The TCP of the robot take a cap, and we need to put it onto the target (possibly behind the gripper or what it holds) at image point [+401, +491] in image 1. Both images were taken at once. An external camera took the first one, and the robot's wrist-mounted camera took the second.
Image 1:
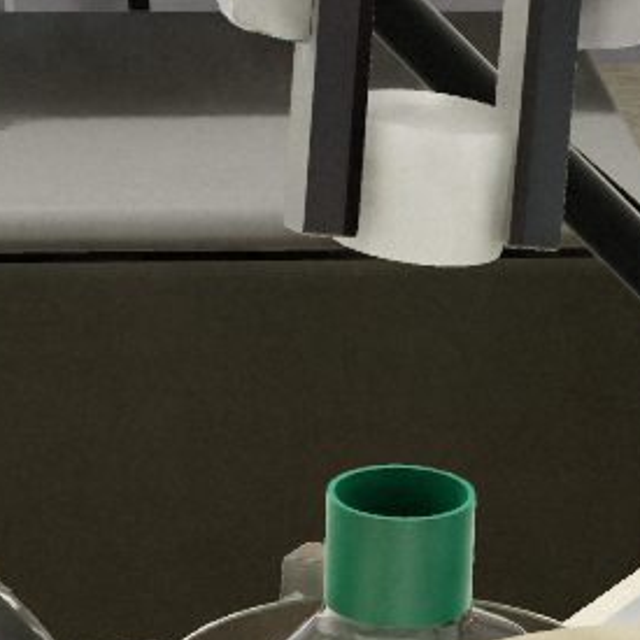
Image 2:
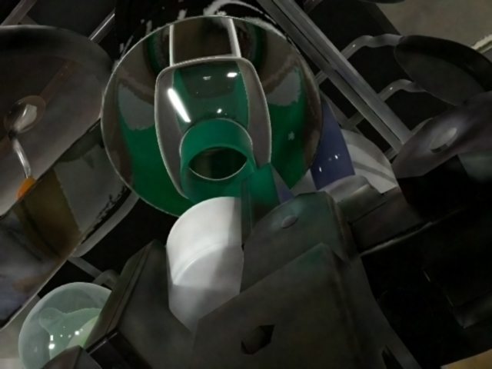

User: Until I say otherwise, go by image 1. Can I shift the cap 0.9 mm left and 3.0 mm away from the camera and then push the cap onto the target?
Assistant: Not yet. That move goes the wrong way. Tilt the cap's tail end 6 degrees left and 4 degrees toward the camera, pivoting on its leading end. Move the cap 0.9 mm left and 3.0 mm toward the camera. Then guide it straight on.
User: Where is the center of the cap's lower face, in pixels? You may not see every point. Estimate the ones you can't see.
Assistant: [414, 241]
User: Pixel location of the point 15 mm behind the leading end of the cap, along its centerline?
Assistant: [429, 132]
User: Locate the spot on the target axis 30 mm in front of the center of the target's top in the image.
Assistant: [406, 282]
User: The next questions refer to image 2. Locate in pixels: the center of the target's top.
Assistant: [219, 178]
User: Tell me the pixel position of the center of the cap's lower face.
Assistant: [224, 248]
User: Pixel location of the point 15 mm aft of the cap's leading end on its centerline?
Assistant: [234, 291]
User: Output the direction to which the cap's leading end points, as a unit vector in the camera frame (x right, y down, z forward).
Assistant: [-0.15, -0.40, 0.91]
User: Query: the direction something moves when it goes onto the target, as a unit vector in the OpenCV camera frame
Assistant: [-0.09, -0.49, 0.87]
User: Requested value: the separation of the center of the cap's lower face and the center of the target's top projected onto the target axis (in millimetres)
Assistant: 34.8 mm
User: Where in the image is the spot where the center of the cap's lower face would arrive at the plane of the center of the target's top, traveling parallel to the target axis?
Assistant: [216, 168]
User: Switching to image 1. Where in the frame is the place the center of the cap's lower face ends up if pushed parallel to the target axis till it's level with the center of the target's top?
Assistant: [408, 483]
